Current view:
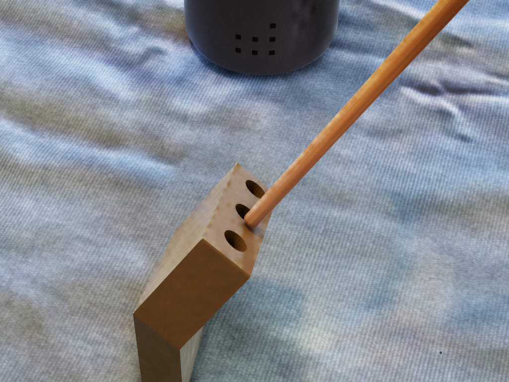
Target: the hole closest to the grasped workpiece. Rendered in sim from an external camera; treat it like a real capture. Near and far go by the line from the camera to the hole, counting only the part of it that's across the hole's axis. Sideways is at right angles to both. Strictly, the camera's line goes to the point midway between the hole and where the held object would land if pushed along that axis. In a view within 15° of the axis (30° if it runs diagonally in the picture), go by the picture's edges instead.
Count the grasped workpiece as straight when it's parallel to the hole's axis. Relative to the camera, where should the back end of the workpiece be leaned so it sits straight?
Toward the camera
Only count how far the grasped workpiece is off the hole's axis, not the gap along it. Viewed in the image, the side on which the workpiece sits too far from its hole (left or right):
Right
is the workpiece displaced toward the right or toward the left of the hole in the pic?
toward the right
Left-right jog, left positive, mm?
3 mm
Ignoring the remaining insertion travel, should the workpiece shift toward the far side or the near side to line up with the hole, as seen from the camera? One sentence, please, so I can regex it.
It should shift toward the far side.
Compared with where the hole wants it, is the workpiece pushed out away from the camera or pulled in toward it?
Pulled in
